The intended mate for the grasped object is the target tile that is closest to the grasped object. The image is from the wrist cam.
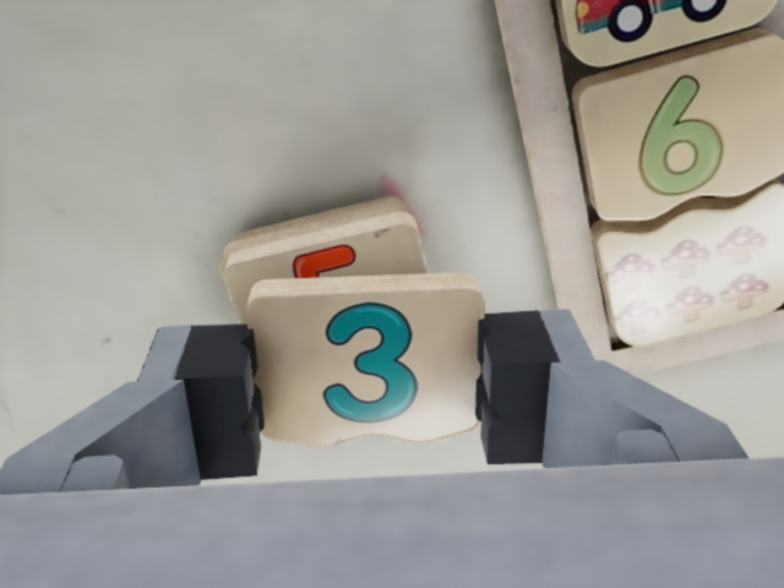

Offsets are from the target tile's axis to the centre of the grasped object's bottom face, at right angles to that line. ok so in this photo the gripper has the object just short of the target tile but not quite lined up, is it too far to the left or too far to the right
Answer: too far to the right
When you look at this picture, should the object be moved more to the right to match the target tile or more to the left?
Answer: left
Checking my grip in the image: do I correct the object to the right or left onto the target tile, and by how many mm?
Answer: Left, 5.3 mm
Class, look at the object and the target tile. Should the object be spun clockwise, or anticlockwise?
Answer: anticlockwise
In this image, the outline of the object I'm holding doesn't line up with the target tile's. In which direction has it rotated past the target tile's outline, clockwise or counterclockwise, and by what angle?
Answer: Clockwise, 13°.
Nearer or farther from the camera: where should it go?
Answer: farther
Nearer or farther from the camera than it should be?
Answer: nearer
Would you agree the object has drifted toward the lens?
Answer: Yes
